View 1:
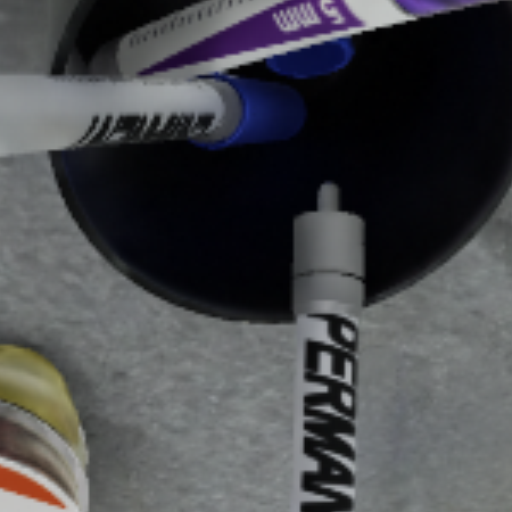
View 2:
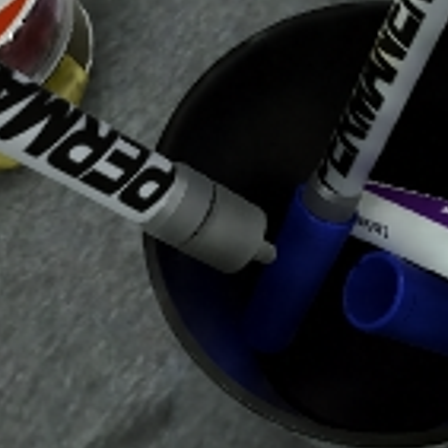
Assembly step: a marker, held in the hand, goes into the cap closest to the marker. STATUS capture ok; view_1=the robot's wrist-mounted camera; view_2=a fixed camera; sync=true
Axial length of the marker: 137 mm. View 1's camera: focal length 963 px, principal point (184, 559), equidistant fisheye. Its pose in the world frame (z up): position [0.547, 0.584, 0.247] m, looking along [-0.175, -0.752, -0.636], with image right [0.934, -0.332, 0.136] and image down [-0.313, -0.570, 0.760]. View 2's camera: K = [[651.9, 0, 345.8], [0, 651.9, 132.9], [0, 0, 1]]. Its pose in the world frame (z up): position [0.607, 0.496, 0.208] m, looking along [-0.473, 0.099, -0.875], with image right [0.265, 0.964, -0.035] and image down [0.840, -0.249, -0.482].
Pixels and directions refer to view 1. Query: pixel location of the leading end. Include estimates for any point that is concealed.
(329, 183)

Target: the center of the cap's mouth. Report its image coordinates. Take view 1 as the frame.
(310, 58)

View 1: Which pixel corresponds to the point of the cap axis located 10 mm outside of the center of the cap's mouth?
(316, 103)

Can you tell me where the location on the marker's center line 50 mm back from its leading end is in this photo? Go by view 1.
(324, 448)

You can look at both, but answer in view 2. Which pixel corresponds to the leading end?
(273, 257)

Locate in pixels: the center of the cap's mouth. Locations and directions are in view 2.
(371, 289)

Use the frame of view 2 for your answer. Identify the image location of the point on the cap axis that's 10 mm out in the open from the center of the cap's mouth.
(338, 276)

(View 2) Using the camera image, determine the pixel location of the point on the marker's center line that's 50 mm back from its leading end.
(21, 118)

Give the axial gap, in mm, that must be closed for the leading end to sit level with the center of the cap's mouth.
26.1 mm

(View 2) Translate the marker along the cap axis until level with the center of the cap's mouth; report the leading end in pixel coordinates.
(366, 293)

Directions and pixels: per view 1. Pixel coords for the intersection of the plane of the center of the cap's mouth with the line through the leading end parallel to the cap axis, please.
(311, 61)

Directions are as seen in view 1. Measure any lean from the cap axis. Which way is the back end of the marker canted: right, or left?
It's canted left.

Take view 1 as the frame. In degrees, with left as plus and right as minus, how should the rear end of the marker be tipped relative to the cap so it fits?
-7°

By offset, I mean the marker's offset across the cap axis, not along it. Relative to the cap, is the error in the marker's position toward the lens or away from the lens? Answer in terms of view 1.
Away from the lens

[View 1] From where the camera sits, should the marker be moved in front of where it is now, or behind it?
in front

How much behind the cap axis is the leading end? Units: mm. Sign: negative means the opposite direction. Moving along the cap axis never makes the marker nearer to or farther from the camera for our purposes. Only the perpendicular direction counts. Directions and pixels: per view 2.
+1.1

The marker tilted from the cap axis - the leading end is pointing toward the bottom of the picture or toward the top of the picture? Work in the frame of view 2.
Down

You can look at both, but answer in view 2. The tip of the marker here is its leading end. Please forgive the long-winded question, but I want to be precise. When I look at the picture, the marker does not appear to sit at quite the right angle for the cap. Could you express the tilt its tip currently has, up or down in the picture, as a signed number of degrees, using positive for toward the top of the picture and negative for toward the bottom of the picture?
-6°
